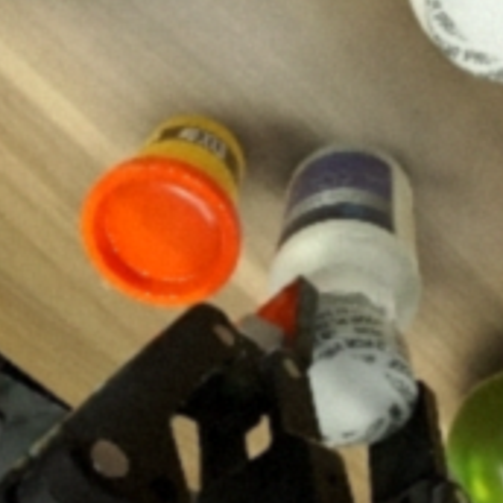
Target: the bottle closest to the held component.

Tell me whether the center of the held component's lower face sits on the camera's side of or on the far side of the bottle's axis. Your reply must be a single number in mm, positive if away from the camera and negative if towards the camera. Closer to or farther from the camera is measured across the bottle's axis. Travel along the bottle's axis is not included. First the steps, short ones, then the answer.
Leading end at (341, 355), bottle at (341, 336)
Gap along the axis ≈ 2.5 mm
Pushed straight on, it lands at (341, 350)
Its miss has a component of 13.7 px away from the camera
Scale that way ≈ 2.74 px/mm
Offset = 13.7 / 2.74 = 5.0 mm
Final answer: 5.0
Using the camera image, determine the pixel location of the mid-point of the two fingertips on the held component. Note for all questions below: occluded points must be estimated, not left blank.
(345, 350)
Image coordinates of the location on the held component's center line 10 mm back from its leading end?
(340, 379)
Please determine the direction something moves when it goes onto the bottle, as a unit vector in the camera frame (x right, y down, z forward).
[-0.01, -0.52, 0.85]
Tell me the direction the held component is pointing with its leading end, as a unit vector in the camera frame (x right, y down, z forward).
[-0.02, -0.51, 0.86]
